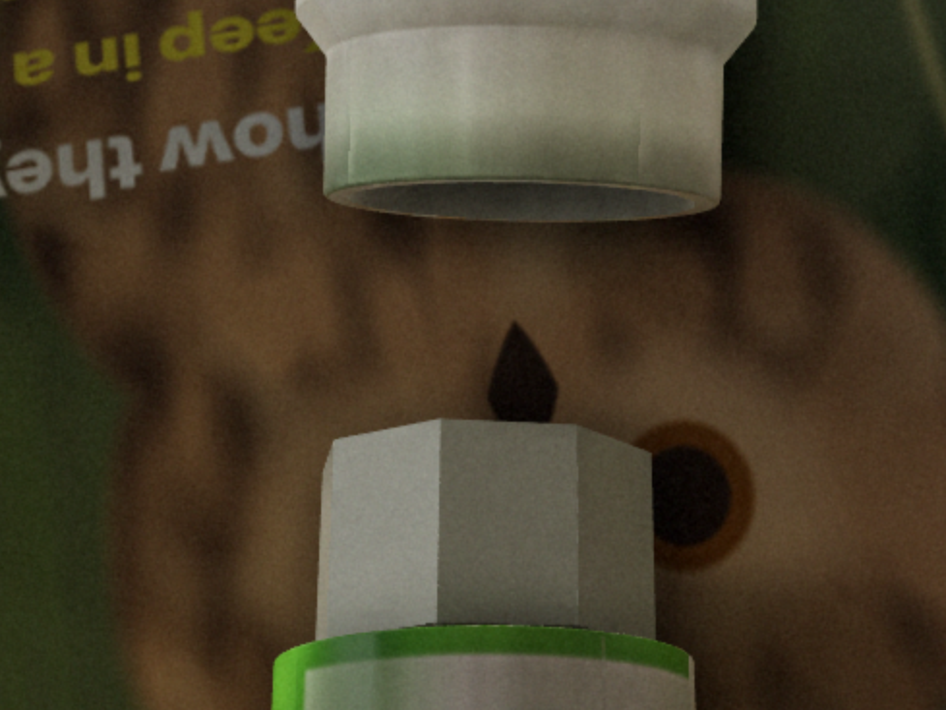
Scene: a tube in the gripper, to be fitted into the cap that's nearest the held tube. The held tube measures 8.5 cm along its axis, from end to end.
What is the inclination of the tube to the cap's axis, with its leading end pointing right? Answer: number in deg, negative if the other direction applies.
-1

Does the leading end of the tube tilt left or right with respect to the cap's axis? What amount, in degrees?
left, 1°

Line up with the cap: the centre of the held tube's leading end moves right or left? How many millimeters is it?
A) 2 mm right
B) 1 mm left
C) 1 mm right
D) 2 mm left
A

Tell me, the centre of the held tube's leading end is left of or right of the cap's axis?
left

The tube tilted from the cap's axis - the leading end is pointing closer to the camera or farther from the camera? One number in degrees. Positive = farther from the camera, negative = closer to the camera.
+15

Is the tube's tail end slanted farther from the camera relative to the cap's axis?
no

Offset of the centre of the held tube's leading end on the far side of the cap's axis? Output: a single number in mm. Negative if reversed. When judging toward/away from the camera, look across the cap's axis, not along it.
0
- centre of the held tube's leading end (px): (484, 461)
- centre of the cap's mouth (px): (522, 202)
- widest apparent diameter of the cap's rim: 344 px
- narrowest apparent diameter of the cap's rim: 37 px
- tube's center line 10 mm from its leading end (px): (483, 605)
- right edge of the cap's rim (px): (696, 206)
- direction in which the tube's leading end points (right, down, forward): [-0.01, -0.90, 0.45]
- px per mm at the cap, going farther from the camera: 1.5
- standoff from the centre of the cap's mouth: 19 mm
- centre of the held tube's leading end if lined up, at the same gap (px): (516, 462)
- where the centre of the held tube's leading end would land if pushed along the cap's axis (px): (491, 201)
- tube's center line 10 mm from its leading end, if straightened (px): (480, 607)
